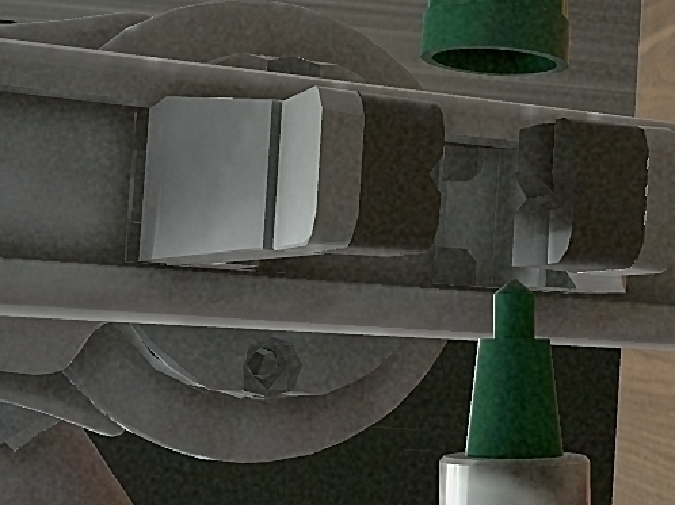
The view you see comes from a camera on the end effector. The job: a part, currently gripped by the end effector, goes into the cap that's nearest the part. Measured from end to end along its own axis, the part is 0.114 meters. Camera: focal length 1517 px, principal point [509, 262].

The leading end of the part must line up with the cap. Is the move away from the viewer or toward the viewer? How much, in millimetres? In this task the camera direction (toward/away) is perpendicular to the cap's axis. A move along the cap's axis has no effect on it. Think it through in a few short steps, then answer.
Leading end at [514, 276], cap at [494, 61]
Gap along the axis ≈ 25.9 mm
Pushed straight in, it lands at [528, 49]
Its miss has a component of 14.2 px toward the viewer
Scale that way ≈ 1.73 px/mm
Offset = 14.2 / 1.73 = 8.2 mm
Final answer: away, 8.2 mm

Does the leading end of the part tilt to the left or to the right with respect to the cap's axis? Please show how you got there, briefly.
Leading end at [514, 276]
20 mm back along its center line: [514, 455]
If it were straight, that would be at [503, 455]
The difference has a component of 11.3 px to the right
At about 8.97 px/mm, that's 11.3 / 8.97 = 1.3 mm
Its tail end leans asin(1.3 / 20) = 4° that way, so its leading end points to the left
Final answer: left

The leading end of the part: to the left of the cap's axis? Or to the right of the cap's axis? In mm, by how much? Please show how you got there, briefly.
Leading end at [514, 276], cap at [494, 61]
Gap along the axis ≈ 25.9 mm
Pushed straight in, it lands at [528, 49]
Its miss has a component of 32.9 px to the right
Scale that way ≈ 8.61 px/mm
Offset = 32.9 / 8.61 = 3.8 mm
Final answer: right, 3.8 mm

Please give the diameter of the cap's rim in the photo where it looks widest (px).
125 px

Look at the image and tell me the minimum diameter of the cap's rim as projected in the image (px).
25 px

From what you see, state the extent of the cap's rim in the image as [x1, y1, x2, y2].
[432, 48, 557, 74]

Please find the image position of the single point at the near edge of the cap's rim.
[494, 48]

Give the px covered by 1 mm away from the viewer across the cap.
1.7

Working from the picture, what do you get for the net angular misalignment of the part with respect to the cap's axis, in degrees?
4°
